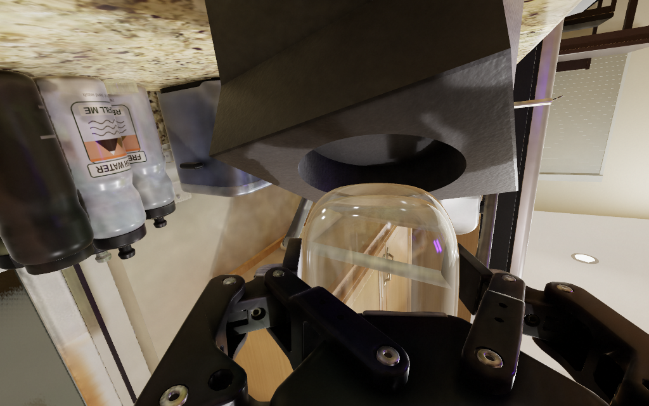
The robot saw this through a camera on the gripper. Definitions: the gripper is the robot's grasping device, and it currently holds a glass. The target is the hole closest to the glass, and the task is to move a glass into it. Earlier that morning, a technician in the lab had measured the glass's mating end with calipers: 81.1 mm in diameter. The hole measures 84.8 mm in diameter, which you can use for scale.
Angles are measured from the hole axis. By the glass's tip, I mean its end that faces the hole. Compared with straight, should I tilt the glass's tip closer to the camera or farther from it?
Farther from the camera.

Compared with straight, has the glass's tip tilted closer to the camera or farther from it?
Closer to the camera.

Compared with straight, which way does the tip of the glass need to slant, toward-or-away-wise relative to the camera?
Away from the camera

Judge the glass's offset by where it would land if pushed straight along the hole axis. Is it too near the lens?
No
